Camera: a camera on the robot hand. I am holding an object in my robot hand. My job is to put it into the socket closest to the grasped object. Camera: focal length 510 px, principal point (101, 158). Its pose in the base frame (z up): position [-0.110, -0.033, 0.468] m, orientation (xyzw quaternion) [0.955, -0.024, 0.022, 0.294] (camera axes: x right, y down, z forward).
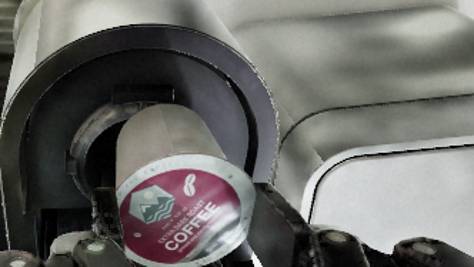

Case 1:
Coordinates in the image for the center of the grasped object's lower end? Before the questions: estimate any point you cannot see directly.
(162, 143)

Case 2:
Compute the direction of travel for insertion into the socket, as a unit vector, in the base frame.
[0.00, 0.00, -1.00]

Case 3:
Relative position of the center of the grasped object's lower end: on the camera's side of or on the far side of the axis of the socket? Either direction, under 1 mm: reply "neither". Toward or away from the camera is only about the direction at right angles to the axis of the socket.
camera's side

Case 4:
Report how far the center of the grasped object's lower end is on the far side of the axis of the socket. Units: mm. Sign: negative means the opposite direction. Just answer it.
-8.7

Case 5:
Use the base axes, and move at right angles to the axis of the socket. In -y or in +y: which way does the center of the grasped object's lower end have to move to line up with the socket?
-y

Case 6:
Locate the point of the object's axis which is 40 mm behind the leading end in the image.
(180, 207)

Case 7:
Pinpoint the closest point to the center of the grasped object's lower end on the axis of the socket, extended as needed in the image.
(140, 167)

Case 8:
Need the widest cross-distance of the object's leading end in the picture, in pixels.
94 px

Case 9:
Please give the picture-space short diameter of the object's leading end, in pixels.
77 px

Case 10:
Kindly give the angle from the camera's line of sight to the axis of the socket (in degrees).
36°

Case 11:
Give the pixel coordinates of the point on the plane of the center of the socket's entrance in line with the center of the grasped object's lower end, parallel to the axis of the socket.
(162, 142)

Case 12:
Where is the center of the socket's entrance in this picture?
(140, 165)

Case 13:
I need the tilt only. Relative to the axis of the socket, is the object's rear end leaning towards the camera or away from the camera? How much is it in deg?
0°

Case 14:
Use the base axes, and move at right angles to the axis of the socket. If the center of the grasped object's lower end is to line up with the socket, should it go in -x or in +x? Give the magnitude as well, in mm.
-x, 8.8 mm

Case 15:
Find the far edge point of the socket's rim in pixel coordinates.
(151, 207)
